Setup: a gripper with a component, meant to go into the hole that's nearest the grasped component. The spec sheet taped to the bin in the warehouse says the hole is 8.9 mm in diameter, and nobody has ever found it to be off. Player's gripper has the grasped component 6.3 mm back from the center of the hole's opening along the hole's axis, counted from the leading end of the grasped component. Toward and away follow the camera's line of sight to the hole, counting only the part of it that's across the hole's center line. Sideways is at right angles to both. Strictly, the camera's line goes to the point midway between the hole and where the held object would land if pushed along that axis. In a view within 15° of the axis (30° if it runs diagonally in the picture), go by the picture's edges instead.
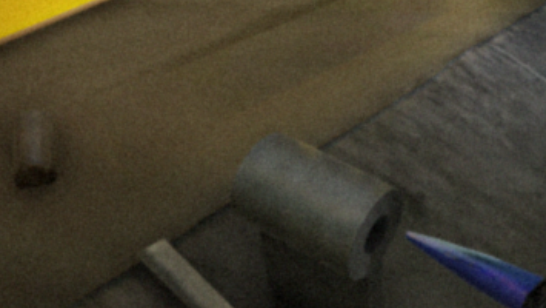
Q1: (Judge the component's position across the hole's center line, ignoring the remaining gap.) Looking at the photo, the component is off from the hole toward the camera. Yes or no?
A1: Yes
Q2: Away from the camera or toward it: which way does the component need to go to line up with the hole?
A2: away
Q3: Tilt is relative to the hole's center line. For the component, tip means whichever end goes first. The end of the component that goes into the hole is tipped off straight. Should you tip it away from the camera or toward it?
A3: away
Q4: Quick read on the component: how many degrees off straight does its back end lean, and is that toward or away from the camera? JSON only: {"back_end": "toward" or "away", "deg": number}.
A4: {"back_end": "away", "deg": 4}
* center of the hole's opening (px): (376, 234)
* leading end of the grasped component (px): (406, 234)
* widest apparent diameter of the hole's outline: 45 px
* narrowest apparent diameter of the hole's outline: 16 px
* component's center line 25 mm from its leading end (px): (519, 290)
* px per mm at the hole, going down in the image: 5.0
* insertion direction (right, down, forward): [-0.86, -0.35, 0.37]
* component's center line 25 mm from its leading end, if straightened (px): (517, 291)
